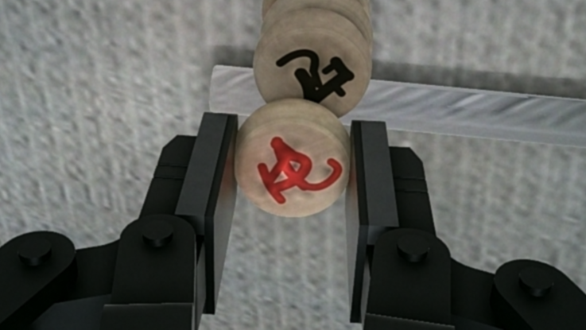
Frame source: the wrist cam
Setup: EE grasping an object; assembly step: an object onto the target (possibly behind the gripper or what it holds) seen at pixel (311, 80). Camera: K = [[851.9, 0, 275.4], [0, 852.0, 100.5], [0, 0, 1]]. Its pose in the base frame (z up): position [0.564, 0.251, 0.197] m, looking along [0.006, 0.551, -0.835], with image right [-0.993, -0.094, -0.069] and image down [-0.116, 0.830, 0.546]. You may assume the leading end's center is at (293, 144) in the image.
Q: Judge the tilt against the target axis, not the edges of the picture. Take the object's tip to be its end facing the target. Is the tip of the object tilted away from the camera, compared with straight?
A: Yes
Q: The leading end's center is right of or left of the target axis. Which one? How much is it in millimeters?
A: left, 2.7 mm
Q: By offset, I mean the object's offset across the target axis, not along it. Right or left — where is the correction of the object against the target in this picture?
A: Right
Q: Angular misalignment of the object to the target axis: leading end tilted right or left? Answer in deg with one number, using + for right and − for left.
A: 0
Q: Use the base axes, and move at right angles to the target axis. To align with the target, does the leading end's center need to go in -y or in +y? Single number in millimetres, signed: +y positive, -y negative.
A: -14.1
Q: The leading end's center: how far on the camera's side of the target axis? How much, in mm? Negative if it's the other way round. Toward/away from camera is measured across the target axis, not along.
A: -14.0
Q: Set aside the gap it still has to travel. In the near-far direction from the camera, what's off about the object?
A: It's too far from the camera.
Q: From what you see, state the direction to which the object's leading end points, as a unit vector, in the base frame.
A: [0.00, 0.09, -1.00]
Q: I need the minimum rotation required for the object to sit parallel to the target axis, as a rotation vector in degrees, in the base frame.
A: [-5, 0, 0]
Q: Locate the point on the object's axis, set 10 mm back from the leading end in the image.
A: (291, 169)
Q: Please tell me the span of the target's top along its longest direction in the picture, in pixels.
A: 112 px
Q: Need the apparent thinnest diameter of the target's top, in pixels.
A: 94 px
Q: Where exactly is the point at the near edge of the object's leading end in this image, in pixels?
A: (297, 95)
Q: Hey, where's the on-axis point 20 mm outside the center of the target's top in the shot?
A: (307, 136)
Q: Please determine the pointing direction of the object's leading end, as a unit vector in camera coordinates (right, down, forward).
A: [0.06, -0.47, 0.88]
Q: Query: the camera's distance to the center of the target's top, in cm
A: 17.8 cm
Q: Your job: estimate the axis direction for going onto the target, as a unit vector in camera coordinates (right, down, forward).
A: [0.07, -0.55, 0.83]
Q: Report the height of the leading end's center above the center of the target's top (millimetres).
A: 3.8 mm
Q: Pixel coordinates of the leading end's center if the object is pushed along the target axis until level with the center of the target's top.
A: (294, 134)
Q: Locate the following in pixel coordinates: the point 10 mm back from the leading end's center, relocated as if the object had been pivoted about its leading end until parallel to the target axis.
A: (291, 173)
